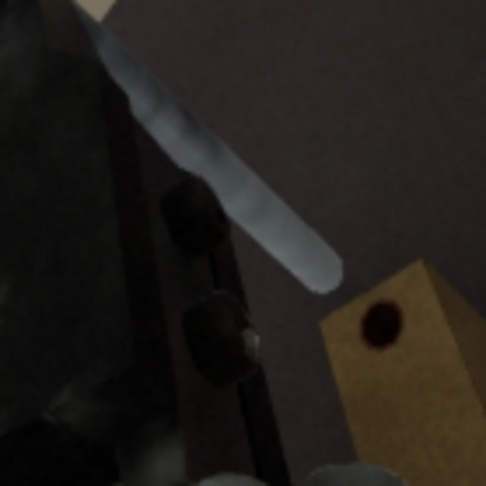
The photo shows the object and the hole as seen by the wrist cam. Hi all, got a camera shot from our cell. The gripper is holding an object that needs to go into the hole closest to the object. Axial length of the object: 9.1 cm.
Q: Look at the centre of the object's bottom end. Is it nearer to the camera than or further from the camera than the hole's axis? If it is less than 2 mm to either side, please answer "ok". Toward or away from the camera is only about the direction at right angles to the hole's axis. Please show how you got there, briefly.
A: Leading end at [325, 272], hole at [381, 324]
Gap along the axis ≈ 20.0 mm
Pushed straight in, it lands at [399, 342]
Its miss has a component of 24.8 px nearer to the camera
Scale that way ≈ 5.59 px/mm
Offset = 24.8 / 5.59 = 4.4 mm
Final answer: Nearer
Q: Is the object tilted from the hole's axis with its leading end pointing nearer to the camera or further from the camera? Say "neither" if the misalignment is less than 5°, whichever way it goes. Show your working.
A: If it were straight, the object would be seen about 44° from end-on
It's seen about 33° from end-on
Its rear end leans 44 - 33 = 11° nearer to the camera, so its leading end points further from the camera
Final answer: Further
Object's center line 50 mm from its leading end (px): [148, 106]
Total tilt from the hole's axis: 11°
